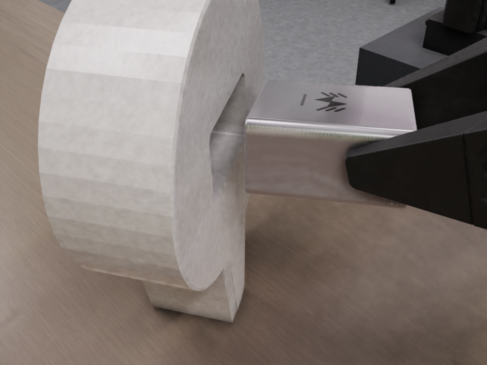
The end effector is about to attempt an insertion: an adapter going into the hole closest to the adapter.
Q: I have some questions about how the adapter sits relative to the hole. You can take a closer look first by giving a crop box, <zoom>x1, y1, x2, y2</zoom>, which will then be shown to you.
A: <zoom>130, 0, 430, 300</zoom>
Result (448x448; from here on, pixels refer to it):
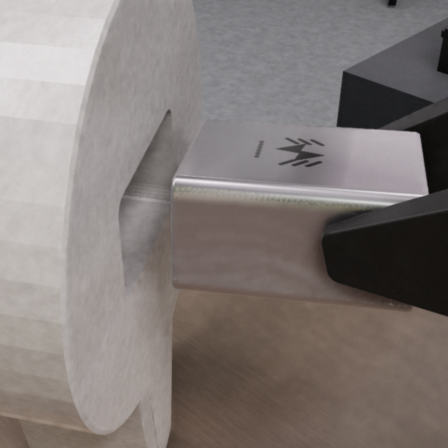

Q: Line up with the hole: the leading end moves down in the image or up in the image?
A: Down

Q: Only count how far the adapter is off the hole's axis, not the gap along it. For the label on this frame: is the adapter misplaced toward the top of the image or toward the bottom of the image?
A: Top

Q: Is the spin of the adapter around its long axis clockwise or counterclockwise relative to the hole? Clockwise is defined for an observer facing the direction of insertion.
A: Clockwise

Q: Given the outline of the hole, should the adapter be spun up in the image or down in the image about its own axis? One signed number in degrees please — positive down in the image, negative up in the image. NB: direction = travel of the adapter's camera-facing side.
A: +11.1

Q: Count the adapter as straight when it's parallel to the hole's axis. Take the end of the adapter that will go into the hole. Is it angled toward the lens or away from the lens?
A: Toward the lens

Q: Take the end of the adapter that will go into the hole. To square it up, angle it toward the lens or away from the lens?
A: Away from the lens

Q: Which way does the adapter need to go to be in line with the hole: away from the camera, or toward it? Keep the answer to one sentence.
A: It needs to go away from the camera.

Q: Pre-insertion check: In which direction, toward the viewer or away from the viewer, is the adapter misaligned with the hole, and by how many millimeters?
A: Toward the viewer, 2.7 mm

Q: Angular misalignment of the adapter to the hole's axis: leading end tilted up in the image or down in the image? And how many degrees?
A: 2.7° down

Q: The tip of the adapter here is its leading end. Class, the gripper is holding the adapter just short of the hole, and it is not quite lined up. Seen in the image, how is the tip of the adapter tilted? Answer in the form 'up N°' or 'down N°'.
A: down 2.7°

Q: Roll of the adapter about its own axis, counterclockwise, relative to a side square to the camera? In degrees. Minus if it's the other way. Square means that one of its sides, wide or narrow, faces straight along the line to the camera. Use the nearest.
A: +24.6

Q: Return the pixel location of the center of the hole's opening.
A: (149, 201)

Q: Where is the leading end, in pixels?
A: (188, 199)

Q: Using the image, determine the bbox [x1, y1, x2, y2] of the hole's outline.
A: [117, 103, 174, 306]

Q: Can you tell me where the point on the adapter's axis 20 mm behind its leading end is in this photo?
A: (273, 206)

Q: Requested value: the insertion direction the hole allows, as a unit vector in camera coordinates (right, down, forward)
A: [-0.97, -0.14, 0.21]

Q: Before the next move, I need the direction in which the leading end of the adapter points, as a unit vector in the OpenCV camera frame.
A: [-0.98, -0.10, 0.19]

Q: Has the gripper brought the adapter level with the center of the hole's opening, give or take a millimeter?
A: No

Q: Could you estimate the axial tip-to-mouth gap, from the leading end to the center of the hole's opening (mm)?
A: 10.0

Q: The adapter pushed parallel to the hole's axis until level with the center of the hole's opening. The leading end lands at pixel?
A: (147, 194)
